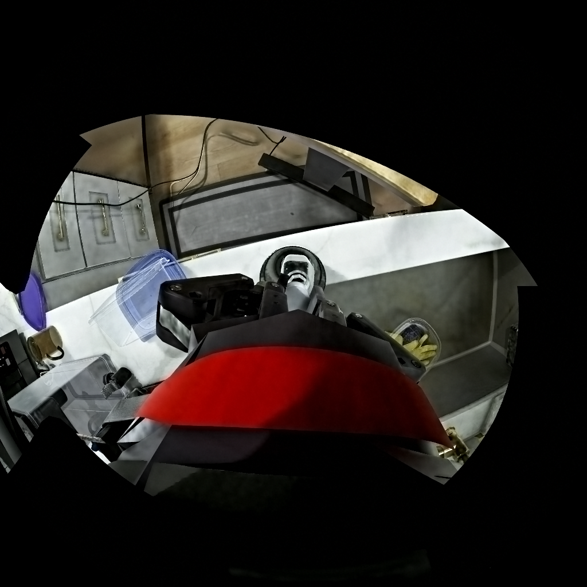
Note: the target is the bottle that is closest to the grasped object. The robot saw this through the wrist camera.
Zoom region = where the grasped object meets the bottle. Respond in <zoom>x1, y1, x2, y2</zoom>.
<zoom>250, 230, 350, 330</zoom>
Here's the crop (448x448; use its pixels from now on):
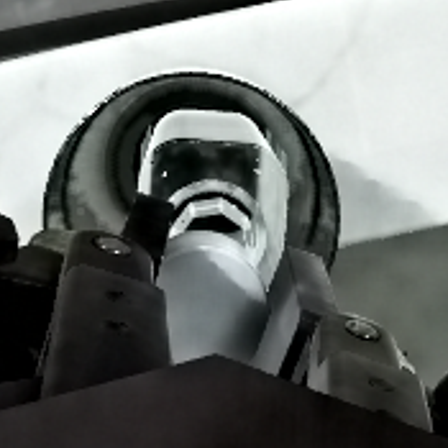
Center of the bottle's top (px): (212, 248)
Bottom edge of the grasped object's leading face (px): (199, 351)
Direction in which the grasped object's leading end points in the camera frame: [-0.01, -0.21, 0.98]
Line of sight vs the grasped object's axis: 12.6°
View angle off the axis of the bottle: 12.7°
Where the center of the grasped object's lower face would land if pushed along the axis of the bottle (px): (198, 260)
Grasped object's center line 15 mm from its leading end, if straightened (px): (200, 314)
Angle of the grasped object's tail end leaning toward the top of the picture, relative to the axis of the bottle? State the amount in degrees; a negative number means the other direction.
2.4
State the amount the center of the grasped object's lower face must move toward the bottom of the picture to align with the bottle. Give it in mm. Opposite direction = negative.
-2.5
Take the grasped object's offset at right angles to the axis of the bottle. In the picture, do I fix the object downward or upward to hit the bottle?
Fix it upward in the picture.
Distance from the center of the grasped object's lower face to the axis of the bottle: 3.9 mm
